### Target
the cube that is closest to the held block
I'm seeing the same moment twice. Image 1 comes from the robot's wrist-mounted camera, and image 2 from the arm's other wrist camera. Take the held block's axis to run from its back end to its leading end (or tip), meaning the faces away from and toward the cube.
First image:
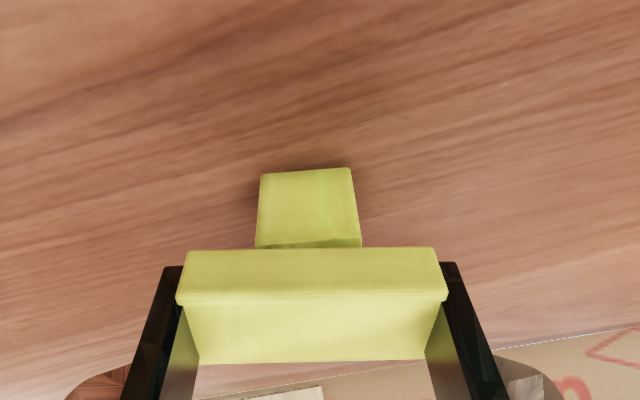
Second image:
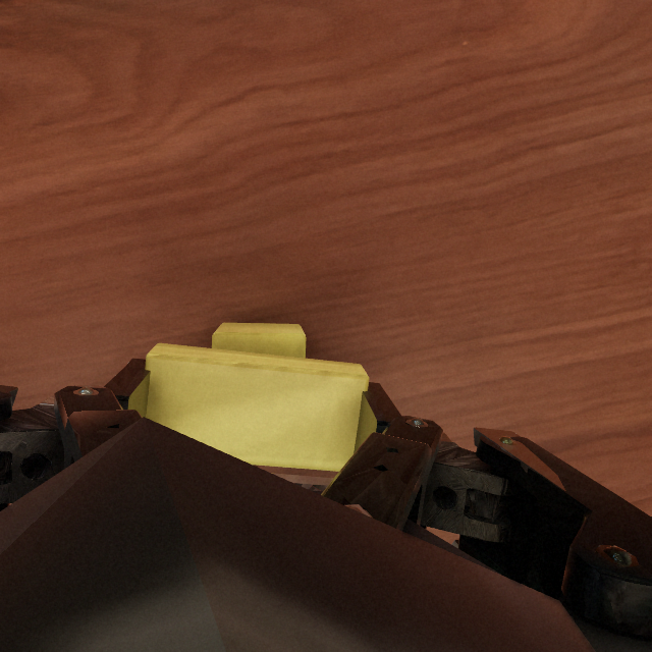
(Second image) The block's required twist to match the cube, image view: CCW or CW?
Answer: CCW

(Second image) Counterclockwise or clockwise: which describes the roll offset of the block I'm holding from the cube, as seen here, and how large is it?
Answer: Clockwise, 5.3°.

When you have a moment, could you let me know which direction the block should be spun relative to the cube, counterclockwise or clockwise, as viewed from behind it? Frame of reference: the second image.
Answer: Counterclockwise

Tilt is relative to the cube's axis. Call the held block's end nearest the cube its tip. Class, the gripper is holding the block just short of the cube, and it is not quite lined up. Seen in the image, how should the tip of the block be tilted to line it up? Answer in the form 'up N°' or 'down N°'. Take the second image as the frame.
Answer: down 3.9°

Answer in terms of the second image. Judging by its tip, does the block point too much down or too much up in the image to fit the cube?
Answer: up

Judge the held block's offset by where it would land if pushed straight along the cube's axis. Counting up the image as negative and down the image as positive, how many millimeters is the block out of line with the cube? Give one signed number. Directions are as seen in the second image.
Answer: +5 mm
